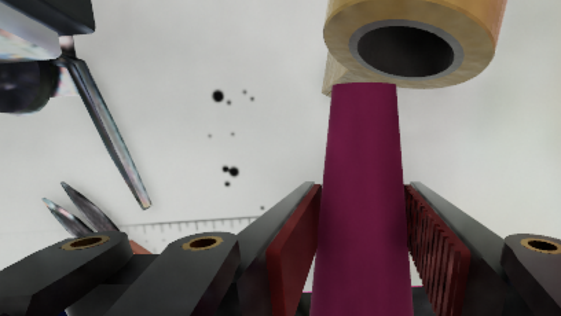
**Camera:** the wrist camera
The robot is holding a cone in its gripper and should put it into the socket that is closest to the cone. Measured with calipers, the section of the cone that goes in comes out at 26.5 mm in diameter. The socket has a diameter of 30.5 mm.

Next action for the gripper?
Swing the cone's tail end 10° left and 16° to the near side, pivoting on its leading end. Move the cone 1.12 cm right and 0.37 cm to the near side. Then slide it straight in.
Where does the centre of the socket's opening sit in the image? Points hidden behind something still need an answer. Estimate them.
(404, 55)
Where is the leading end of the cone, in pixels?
(363, 85)
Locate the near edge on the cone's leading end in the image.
(364, 82)
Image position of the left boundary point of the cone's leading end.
(331, 85)
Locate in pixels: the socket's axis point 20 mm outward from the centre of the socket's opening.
(391, 120)
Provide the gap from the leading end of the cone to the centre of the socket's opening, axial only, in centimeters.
0.95
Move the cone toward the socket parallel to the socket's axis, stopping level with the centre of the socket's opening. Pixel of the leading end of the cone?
(369, 55)
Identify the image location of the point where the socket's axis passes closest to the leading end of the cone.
(398, 86)
